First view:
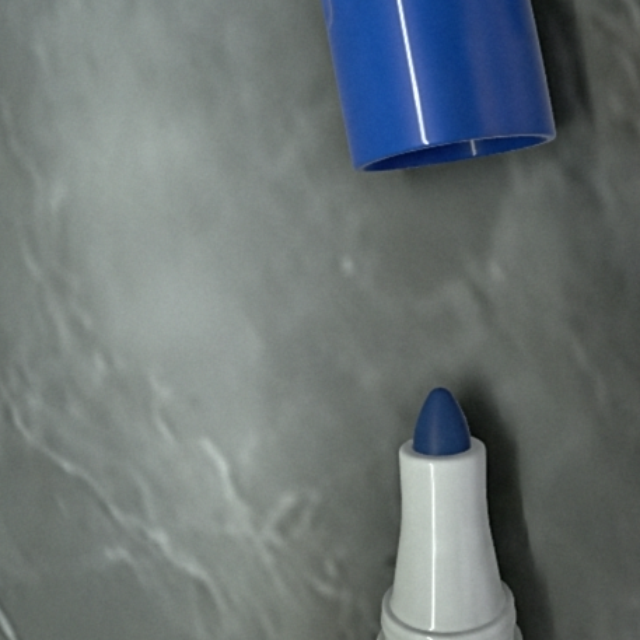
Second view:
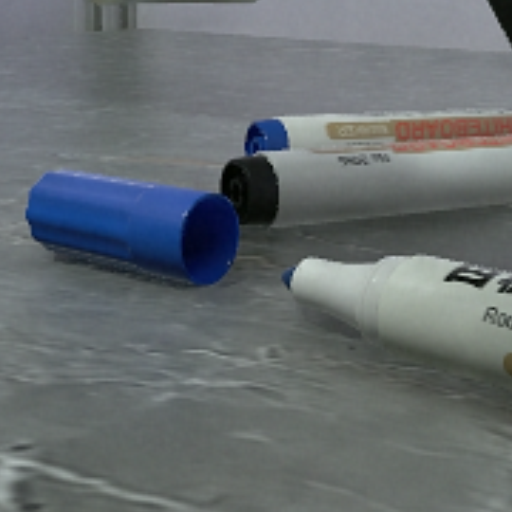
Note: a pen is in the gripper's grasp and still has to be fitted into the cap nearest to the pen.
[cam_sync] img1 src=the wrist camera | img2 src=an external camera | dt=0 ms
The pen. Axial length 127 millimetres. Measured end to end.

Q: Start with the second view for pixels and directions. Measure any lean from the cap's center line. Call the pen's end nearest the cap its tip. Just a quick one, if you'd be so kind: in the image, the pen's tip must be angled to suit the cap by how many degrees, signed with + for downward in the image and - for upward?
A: +2°

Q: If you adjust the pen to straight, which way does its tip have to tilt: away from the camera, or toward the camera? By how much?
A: Toward the camera, 8 degrees

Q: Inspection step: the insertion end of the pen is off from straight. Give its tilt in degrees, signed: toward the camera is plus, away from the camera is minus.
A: -8°

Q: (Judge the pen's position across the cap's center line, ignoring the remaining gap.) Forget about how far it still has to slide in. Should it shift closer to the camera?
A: No

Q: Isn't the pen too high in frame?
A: No

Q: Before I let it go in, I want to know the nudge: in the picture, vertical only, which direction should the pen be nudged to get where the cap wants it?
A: Up
